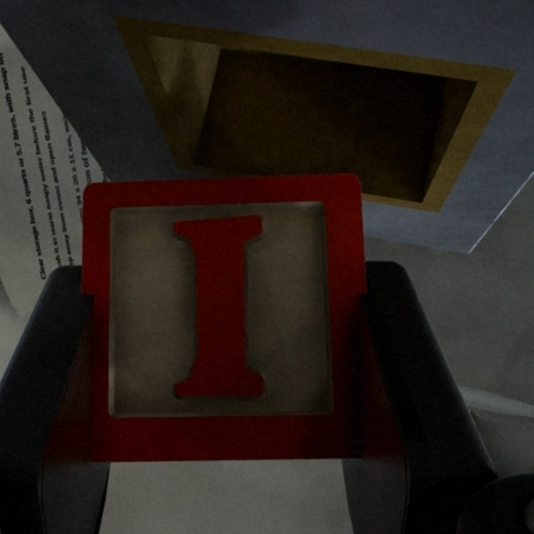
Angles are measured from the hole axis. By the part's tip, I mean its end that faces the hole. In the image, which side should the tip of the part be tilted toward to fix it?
Right
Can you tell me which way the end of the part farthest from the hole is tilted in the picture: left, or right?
Right
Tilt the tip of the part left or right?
Right
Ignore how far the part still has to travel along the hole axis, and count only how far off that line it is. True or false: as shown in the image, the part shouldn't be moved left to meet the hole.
True
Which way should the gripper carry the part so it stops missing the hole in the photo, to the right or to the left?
It should carry it to the right.
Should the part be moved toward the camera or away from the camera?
toward the camera
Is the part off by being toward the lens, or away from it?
Away from the lens, 10.0 mm.
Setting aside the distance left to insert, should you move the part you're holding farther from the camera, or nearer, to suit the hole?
Nearer
